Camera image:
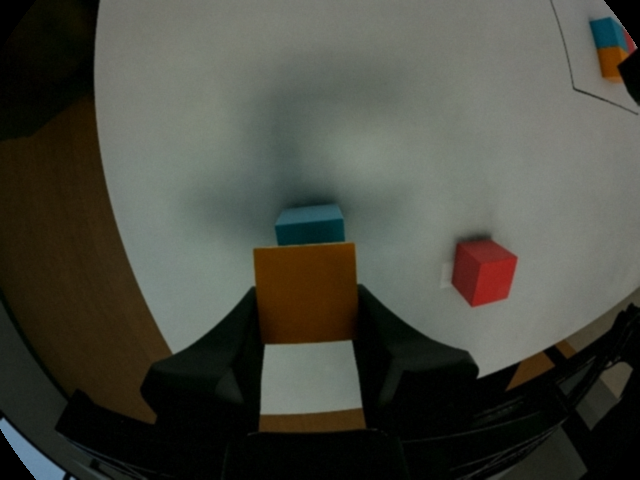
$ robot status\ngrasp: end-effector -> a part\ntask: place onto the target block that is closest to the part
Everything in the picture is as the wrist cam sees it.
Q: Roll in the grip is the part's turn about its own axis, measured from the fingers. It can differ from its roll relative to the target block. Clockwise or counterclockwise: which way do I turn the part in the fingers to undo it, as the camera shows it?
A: clockwise
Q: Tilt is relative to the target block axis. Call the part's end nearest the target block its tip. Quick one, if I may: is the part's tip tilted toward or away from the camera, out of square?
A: Away
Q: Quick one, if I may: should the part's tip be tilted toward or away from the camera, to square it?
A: Toward
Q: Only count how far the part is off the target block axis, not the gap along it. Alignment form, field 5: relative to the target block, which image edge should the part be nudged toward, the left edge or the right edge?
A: Right edge
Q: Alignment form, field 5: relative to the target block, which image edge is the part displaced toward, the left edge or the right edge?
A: Left edge
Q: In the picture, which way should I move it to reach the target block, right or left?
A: right
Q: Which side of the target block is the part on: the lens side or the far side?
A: the far side
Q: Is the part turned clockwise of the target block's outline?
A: Yes.
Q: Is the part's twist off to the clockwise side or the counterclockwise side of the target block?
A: clockwise
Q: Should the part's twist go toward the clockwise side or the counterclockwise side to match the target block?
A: counterclockwise
